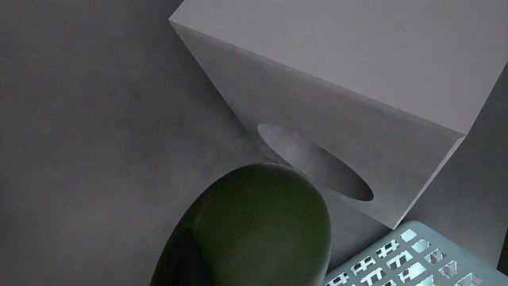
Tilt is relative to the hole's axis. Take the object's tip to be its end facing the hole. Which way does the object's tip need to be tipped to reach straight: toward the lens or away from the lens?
Away from the lens, by 5°.

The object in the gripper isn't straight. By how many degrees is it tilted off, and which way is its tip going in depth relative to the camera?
5°, tip toward the camera

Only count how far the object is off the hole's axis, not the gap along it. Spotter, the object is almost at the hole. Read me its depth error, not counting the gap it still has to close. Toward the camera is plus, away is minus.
+7.5 mm

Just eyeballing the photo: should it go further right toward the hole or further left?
It should go further right.

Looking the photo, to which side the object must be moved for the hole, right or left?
Right
